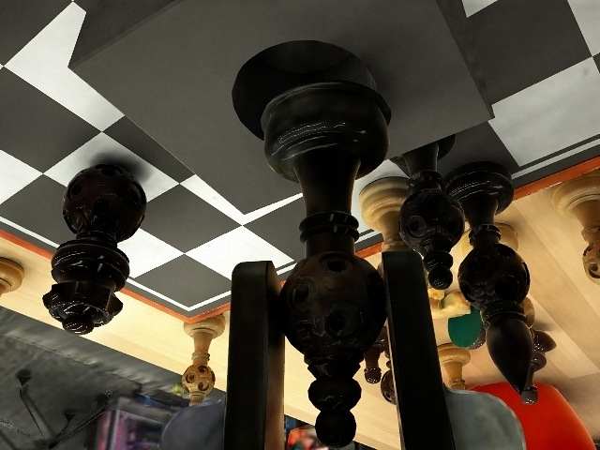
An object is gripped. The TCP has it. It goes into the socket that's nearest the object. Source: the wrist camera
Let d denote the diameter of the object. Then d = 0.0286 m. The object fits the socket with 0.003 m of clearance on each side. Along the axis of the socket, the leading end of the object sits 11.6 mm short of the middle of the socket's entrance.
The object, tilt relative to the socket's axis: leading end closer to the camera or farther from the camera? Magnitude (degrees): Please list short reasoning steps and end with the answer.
Leading end at (325, 119)
50 mm back along its center line: (336, 343)
If it were straight, that would be at (334, 325)
The difference has a component of 22.8 px farther from the camera
At about 2.31 px/mm, that's 22.8 / 2.31 = 9.9 mm
Its rear end leans asin(9.9 / 50) = 11° that way, so its leading end points closer to the camera
So: closer, 11°

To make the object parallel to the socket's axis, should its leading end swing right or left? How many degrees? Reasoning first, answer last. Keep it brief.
Leading end at (325, 119)
50 mm back along its center line: (336, 343)
If it were straight, that would be at (334, 325)
The difference has a component of 2.6 px right
At about 5.55 px/mm, that's 2.6 / 5.55 = 0.5 mm
Its rear end leans asin(0.5 / 50) = 1° that way, so its leading end points left
So: right, 1°

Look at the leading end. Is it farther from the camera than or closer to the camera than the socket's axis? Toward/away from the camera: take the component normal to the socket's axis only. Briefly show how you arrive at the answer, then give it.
Leading end at (325, 119), socket at (304, 100)
Gap along the axis ≈ 11.6 mm
Pushed straight in, it lands at (323, 83)
Its miss has a component of 16.0 px closer to the camera
Scale that way ≈ 3.2 px/mm
Offset = 16.0 / 3.2 = 5.0 mm
So: closer

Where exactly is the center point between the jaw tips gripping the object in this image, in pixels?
(329, 270)

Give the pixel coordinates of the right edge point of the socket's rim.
(377, 98)

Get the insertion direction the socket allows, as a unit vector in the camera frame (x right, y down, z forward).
[-0.01, -0.82, 0.57]

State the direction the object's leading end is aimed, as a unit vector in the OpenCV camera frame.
[-0.02, -0.92, 0.40]
